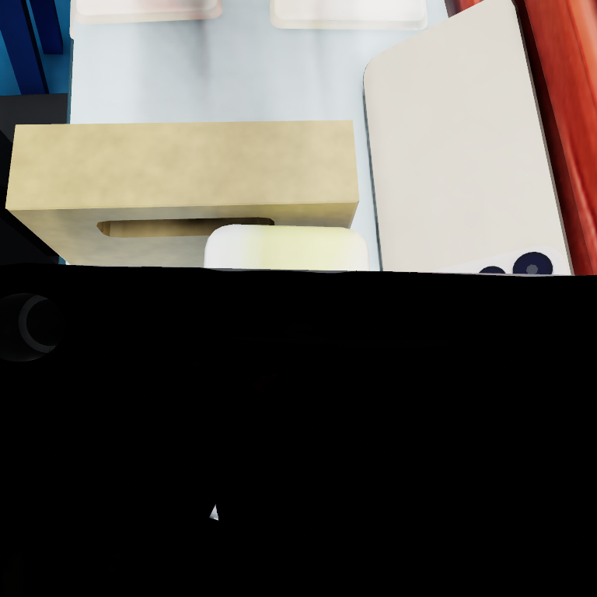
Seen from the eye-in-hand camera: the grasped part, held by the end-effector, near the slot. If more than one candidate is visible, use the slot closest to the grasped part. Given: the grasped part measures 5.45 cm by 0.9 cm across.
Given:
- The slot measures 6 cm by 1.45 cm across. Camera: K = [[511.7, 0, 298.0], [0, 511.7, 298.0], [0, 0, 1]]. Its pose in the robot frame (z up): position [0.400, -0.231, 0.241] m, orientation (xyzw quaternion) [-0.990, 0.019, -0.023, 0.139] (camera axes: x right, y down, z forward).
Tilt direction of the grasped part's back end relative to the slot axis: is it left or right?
Left
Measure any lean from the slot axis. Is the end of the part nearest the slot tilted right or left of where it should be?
right
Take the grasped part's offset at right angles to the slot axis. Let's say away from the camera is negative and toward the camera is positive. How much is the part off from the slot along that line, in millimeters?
+6.6 mm
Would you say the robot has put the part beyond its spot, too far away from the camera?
No
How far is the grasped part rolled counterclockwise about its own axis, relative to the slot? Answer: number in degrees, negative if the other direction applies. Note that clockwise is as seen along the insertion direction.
-1
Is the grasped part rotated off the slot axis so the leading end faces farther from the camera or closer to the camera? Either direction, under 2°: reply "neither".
neither
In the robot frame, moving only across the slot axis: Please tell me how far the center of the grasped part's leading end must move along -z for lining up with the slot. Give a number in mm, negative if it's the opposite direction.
4.2
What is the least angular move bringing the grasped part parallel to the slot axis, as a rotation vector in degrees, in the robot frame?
[0, 0, 3]
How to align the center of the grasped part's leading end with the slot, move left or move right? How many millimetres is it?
Left, 34.1 mm
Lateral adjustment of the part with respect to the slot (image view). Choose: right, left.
Left
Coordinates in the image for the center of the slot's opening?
(187, 227)
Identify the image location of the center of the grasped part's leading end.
(288, 228)
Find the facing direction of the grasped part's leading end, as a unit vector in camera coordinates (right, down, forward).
[0.01, -0.96, 0.28]
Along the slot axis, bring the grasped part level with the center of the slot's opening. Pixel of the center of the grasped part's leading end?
(287, 220)
